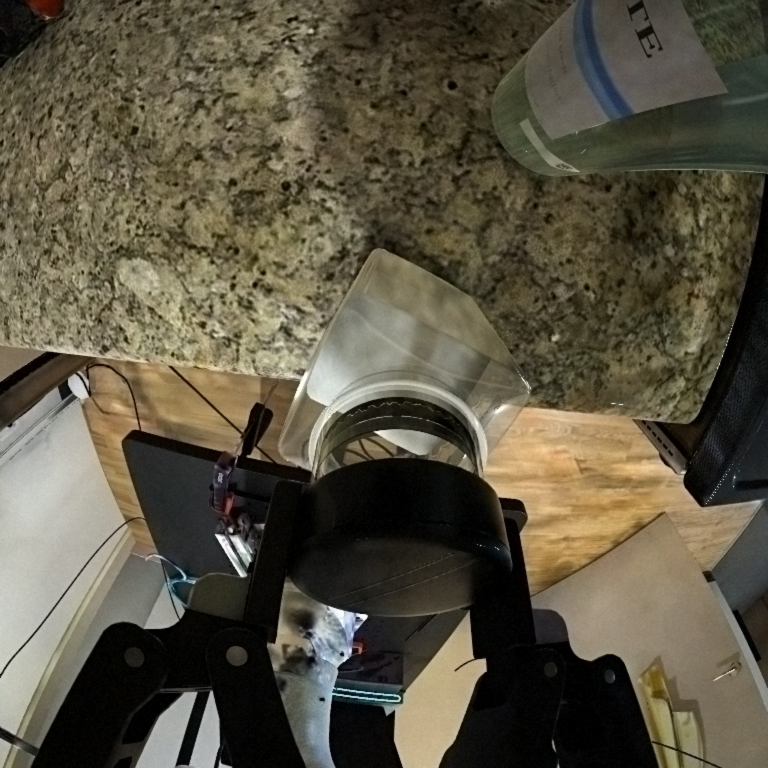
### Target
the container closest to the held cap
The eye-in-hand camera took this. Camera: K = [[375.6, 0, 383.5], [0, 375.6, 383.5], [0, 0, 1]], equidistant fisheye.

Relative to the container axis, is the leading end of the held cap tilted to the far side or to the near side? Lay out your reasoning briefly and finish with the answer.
If it were straight, the held cap would be seen about 48° from end-on
It's seen about 59° from end-on
Its tail end leans 59 - 48 = 11° to the far side, so its leading end points to the near side
Final answer: Near side
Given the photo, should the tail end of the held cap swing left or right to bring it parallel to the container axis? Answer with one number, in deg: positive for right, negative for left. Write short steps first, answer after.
Leading end at (399, 521)
10 mm back along its center line: (399, 554)
If it were straight, that would be at (398, 550)
The difference has a component of 0.8 px right
At about 3.97 px/mm, that's 0.8 / 3.97 = 0.2 mm
Its tail end leans asin(0.2 / 10) = 1° that way, so its leading end points left
Final answer: -1
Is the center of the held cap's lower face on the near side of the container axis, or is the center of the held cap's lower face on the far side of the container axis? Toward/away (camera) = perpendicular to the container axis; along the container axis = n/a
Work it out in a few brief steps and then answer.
Leading end at (399, 521), container at (397, 497)
Gap along the axis ≈ 5.3 mm
Pushed straight on, it lands at (399, 507)
Its miss has a component of 9.8 px to the far side
Scale that way ≈ 2.5 px/mm
Offset = 9.8 / 2.5 = 3.9 mm
Final answer: Far side
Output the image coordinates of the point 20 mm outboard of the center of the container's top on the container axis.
(396, 555)
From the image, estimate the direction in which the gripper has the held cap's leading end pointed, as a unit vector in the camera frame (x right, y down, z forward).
[0.02, -0.61, 0.79]
